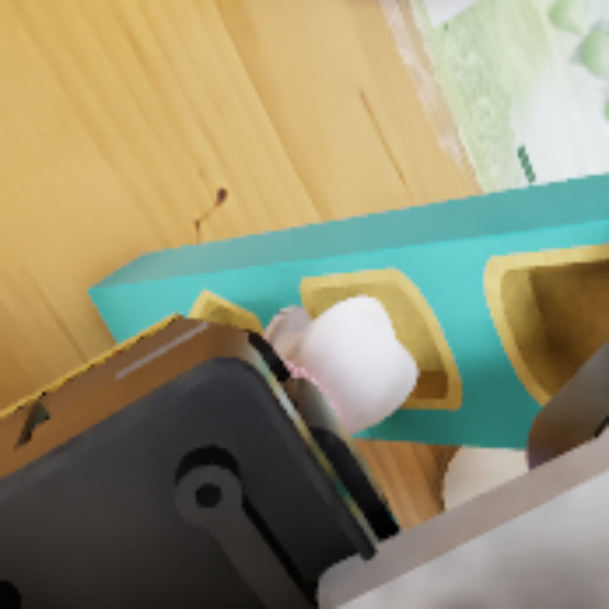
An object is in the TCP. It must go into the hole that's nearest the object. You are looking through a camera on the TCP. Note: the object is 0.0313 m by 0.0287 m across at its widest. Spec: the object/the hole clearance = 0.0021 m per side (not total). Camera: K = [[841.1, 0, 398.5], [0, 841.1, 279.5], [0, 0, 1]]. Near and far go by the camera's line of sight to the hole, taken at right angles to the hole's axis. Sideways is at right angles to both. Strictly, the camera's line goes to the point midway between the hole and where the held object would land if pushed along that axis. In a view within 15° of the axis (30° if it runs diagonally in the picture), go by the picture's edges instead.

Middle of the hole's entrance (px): (378, 343)
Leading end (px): (358, 338)
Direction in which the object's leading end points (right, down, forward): [0.58, -0.55, 0.60]
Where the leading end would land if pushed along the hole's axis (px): (369, 327)

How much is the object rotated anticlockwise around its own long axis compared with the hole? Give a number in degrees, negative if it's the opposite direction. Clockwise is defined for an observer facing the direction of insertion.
5
